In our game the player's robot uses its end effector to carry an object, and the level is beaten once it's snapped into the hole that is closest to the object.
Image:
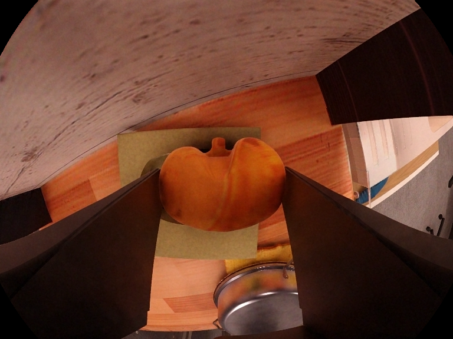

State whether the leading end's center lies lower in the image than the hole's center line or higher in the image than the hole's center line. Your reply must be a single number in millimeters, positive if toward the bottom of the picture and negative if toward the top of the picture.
-7.2
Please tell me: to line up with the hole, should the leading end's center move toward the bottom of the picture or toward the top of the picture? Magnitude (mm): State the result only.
7.2 mm down
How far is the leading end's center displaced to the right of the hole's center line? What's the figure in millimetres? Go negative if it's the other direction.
21.9
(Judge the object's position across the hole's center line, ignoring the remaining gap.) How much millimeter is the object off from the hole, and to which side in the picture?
21.9 mm to the right
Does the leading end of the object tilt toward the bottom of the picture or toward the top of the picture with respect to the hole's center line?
up
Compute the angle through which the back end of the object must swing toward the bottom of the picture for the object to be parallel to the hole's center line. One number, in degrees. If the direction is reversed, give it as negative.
-2
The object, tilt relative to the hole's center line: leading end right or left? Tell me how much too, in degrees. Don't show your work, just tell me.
1° left
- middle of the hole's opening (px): (187, 189)
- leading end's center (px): (222, 182)
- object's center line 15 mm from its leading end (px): (222, 191)
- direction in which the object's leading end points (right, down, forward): [-0.03, -0.19, 0.98]
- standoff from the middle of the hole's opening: 12.3 mm
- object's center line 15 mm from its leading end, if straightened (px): (221, 190)
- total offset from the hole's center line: 23.0 mm
